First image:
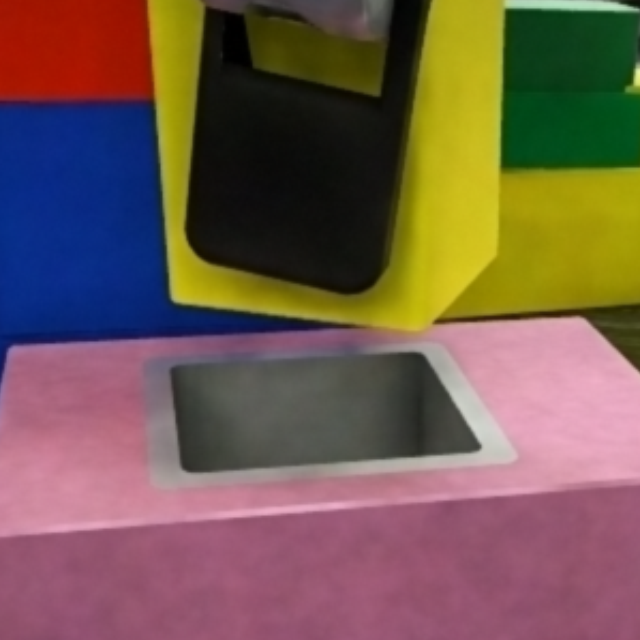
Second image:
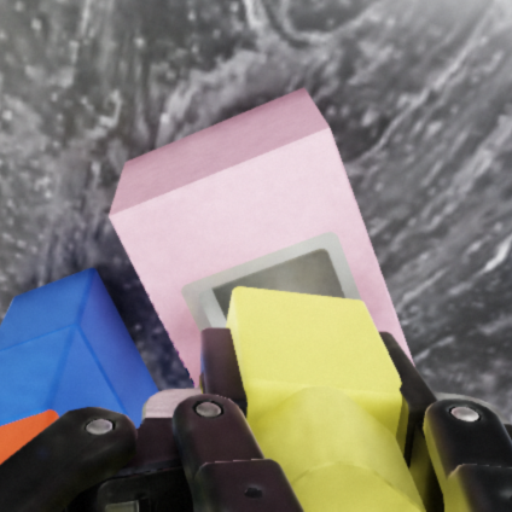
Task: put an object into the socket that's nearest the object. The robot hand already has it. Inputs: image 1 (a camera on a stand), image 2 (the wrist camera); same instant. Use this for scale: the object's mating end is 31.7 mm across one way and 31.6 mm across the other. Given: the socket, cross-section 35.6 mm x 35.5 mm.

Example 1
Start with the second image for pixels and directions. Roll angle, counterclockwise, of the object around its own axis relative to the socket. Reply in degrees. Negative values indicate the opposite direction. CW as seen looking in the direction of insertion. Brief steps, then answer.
Across its leading end, its midline runs from x=222, y=342 to x=350, y=356
Matched to the socket, that would run from x=226, y=370 to x=349, y=327
So it's rolled about 31° clockwise
Answer: -31
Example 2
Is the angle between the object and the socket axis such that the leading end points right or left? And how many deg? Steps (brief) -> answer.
Leading end at x=287, y=349
50 mm back along its center line: x=325, y=501
If it were straight, that would be at x=318, y=499
The difference has a component of 7.3 px right
At about 5.61 px/mm, that's 7.3 / 5.61 = 1.3 mm
Its rear end leans asin(1.3 / 50) = 1° that way, so its leading end points left
Answer: 1° left
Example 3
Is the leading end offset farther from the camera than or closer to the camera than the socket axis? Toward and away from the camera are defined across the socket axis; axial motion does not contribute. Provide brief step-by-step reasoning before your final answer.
The second image: leading end at x=287, y=349, socket at x=283, y=325
The first image: leading end at x=342, y=276, socket at x=316, y=405
Let g be the gap along the axis, d the offset away from the second image's camera, and s the offset to the right in the second image
s ≈ -0.3 mm
In the second image it looks 5.8 mm out along the axis: 0.52 g + 0.86 d = 5.8
In the first image it looks 15.8 mm out along the axis: 0.93 g + 0.01 d - 0.38 s = 15.8
Solving: g = 16.9 mm, d = -3.5 mm
Answer: closer
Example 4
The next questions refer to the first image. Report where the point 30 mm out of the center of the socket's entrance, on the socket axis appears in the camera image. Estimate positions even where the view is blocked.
x=312, y=171
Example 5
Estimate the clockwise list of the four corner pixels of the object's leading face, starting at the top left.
x=165, y=302, x=277, y=230, x=500, y=253, x=423, y=334
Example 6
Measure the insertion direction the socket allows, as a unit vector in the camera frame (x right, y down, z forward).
[-0.03, 0.92, 0.39]
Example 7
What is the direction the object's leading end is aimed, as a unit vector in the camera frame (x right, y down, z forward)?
[-0.01, 0.91, 0.42]
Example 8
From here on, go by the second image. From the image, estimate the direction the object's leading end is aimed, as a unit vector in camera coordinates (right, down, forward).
[0.02, -0.43, 0.90]
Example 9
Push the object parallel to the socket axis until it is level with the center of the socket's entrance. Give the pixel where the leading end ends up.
x=279, y=314
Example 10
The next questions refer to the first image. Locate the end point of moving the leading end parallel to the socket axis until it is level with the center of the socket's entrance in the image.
x=343, y=404
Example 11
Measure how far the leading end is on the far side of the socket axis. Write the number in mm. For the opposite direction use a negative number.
0.3
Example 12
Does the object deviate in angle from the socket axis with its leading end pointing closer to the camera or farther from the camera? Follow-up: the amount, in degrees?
1° farther
